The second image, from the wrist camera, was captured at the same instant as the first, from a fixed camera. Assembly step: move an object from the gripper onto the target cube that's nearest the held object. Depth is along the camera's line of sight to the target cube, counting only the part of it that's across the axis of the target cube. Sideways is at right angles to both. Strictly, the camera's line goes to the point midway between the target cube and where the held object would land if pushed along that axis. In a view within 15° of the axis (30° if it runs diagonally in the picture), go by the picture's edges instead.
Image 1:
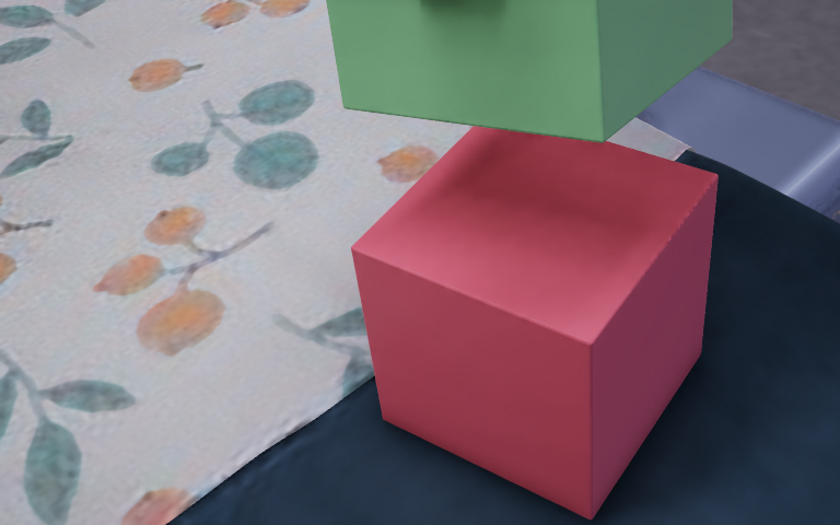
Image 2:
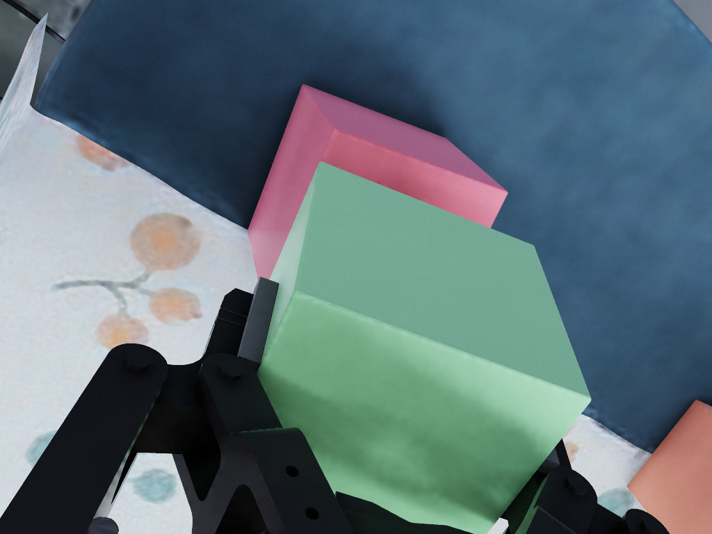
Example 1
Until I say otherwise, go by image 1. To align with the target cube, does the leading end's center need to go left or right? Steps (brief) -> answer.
Leading end at [540, 74], target cube at [536, 209]
Gap along the axis ≈ 34.6 mm
Pushed straight on, it lands at [544, 184]
Its miss has a component of 9.0 px right
Scale that way ≈ 3.83 px/mm
Offset = 9.0 / 3.83 = 2.3 mm
Answer: left
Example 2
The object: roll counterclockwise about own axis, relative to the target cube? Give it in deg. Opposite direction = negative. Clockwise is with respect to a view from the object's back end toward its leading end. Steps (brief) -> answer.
Across its leading end, its midline runs from [423, 63] to [675, 87]
Matched to the target cube, that would run from [424, 62] to [674, 88]
So it's rolled about 1° counterclockwise
Answer: +1
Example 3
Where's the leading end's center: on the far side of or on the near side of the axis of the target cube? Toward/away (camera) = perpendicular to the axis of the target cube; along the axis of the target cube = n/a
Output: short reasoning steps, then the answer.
Image 1: leading end at [540, 74], target cube at [536, 209]
Image 2: leading end at [381, 295], target cube at [386, 249]
Let g be the gap along the axis, d the offset away from image 1's camera, and s the offset to the right in image 1
s ≈ 2.4 mm
In image 1 it looks 33.0 mm out along the axis: 0.76 g + 0.65 d = 33.0
In image 2 it looks -8.7 mm across the axis (right is positive): -0.94 d + 0.35 s = -8.7
Solving: g = 34.7 mm, d = 10.1 mm
Answer: far side
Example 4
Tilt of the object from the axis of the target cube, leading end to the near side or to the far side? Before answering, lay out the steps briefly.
Leading end at [540, 74]
10 mm back along its center line: [537, 34]
If it were straight, that would be at [539, 39]
The difference has a component of 5.7 px to the far side
At about 2.23 px/mm, that's 5.7 / 2.23 = 2.6 mm
Its back end leans asin(2.6 / 10) = 15° that way, so its leading end points to the near side
Answer: near side
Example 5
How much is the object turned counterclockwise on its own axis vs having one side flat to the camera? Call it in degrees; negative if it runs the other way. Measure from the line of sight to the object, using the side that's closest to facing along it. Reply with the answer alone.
-32
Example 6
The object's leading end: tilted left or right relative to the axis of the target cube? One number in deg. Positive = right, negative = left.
+3
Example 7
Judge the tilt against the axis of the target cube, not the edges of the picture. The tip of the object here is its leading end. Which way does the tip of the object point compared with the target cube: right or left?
Right
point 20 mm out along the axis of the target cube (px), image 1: [533, 148]
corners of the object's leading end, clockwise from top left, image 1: [340, 109], [494, 24], [734, 40], [603, 144]
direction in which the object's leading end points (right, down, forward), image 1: [0.13, 0.88, 0.46]
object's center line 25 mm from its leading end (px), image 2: [381, 343]
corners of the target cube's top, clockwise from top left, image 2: [333, 127], [510, 191], [429, 351], [261, 308]
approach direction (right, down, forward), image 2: [-0.22, -0.43, 0.88]
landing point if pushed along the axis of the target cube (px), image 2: [358, 250]
